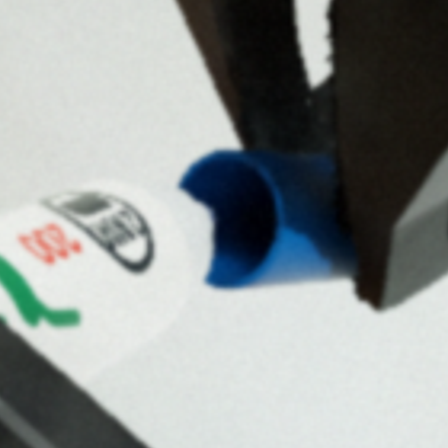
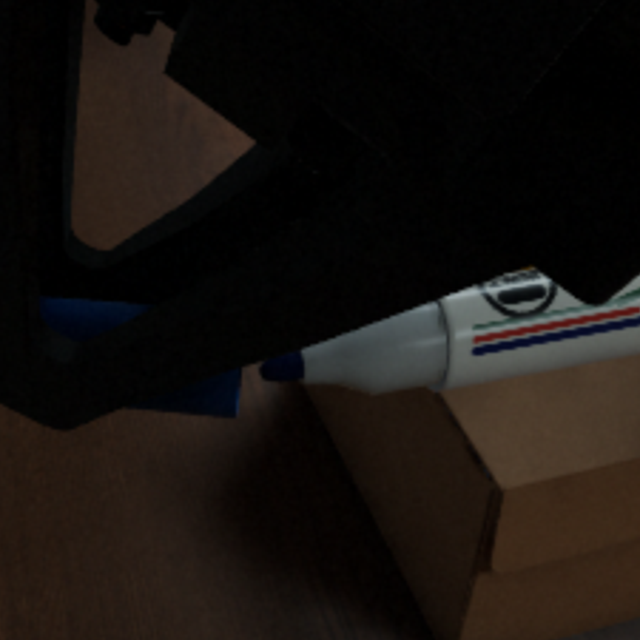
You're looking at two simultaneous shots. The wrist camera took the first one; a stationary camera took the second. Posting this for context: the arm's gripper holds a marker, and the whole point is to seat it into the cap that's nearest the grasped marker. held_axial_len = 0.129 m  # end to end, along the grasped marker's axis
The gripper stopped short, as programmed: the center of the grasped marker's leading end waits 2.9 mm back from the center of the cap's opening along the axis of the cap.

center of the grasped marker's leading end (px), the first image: [205, 216]
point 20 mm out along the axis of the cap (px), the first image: [110, 220]
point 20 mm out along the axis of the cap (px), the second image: [371, 379]

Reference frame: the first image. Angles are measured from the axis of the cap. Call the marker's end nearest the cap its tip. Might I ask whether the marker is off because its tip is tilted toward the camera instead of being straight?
No
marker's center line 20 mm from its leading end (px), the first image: [141, 248]
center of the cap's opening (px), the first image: [225, 219]
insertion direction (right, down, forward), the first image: [0.60, -0.07, 0.80]
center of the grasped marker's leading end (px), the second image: [258, 372]
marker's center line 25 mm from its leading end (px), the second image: [414, 344]
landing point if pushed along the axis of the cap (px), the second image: [240, 370]

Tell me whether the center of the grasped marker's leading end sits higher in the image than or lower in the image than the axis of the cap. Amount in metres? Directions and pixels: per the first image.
0.000 m

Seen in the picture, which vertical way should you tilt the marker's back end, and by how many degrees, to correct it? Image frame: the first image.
Up, 8.7°

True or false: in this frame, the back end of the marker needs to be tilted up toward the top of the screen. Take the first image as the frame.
True

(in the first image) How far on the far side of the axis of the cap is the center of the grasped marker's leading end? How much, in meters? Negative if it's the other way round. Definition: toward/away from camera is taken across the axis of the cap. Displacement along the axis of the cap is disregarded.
+0.001

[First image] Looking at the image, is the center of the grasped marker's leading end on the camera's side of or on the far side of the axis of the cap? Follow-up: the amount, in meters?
0.001 m to the far side
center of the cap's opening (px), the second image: [240, 367]
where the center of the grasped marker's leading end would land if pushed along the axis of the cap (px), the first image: [220, 216]

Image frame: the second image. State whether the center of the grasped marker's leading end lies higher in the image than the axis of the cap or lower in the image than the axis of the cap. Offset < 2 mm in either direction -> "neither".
neither
